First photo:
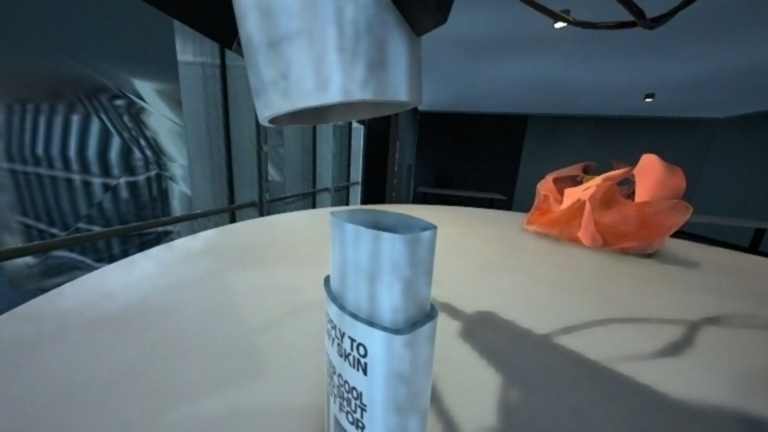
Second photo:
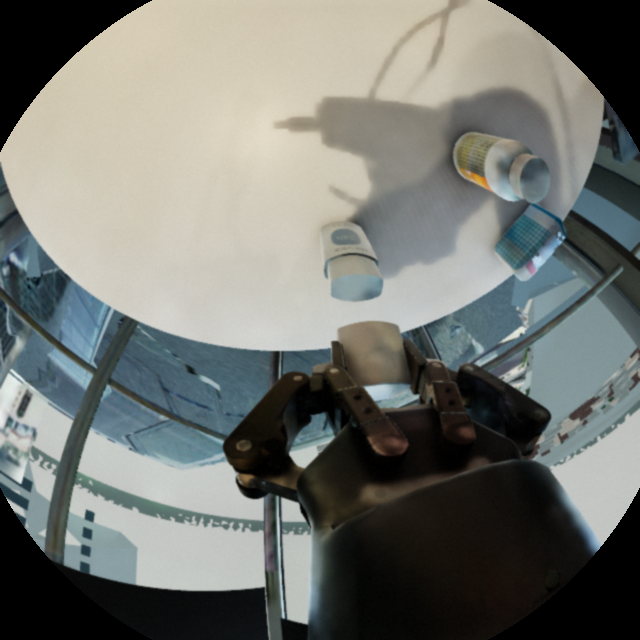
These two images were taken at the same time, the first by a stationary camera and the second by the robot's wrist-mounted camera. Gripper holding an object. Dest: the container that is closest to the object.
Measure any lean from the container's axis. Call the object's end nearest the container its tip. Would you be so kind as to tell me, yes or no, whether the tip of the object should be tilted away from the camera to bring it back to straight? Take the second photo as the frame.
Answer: Yes
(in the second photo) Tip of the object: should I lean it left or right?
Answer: Left.
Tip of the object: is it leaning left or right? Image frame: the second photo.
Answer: Right.
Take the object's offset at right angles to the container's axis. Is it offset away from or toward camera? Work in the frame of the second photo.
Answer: Away
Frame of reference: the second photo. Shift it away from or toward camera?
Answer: Toward
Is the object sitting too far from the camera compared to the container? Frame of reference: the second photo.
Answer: Yes
